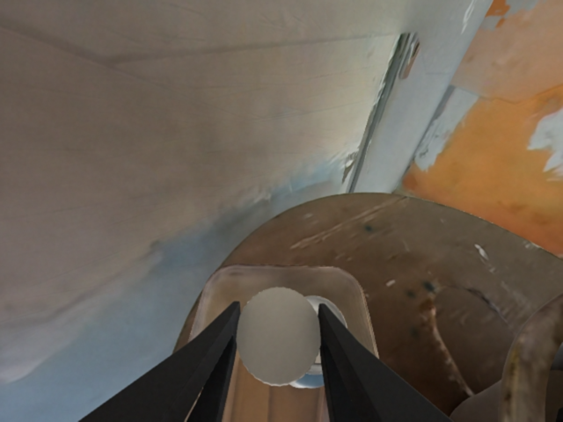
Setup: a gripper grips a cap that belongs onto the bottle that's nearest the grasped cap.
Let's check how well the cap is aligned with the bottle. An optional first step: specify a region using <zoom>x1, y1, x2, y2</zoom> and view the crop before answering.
<zoom>150, 152, 420, 422</zoom>
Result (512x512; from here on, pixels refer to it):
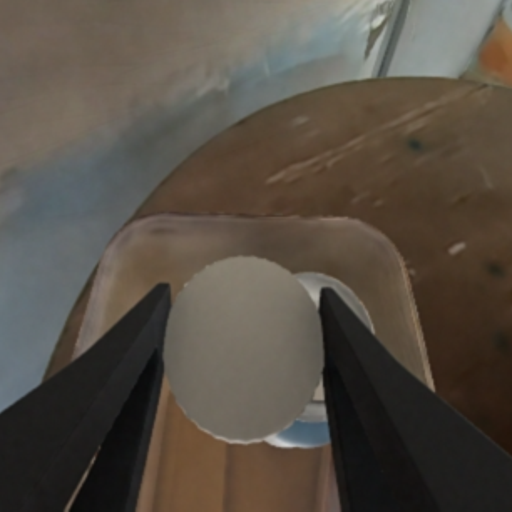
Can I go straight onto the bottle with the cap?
Not yet. Move the cap 20.5 mm right and 4.1 mm up in the image. Then push it straight on.
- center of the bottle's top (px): x=315, y=332
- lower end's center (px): x=244, y=346
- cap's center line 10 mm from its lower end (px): x=243, y=338
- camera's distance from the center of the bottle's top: 13.0 cm
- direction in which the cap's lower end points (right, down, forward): [-0.01, 0.67, 0.74]
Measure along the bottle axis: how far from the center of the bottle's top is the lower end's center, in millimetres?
Hard to tell from nearly end-on: about 0 to 10 mm. A look from the side would help.
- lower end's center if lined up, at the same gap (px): x=316, y=330
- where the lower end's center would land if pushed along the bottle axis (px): x=244, y=348
